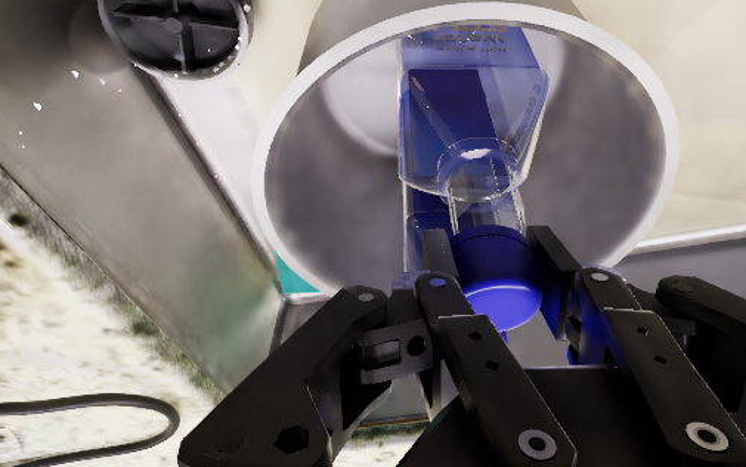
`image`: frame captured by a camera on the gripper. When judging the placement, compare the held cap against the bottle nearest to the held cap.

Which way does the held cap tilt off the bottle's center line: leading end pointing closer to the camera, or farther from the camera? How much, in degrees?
closer, 1 degree
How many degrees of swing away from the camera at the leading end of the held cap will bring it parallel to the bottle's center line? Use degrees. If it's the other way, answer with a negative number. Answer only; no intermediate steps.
1
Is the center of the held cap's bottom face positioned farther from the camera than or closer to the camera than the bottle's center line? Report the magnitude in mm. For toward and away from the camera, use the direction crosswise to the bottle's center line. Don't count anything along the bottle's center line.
farther, 11.6 mm
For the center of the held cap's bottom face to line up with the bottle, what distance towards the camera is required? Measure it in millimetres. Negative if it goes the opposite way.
11.6
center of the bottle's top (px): (488, 224)
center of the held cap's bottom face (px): (484, 255)
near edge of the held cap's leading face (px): (478, 226)
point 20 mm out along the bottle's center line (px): (498, 270)
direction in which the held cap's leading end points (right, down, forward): [-0.04, -0.67, 0.74]
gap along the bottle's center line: 3.5 mm
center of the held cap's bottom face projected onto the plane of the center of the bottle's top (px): (482, 247)
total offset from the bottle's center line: 12.2 mm
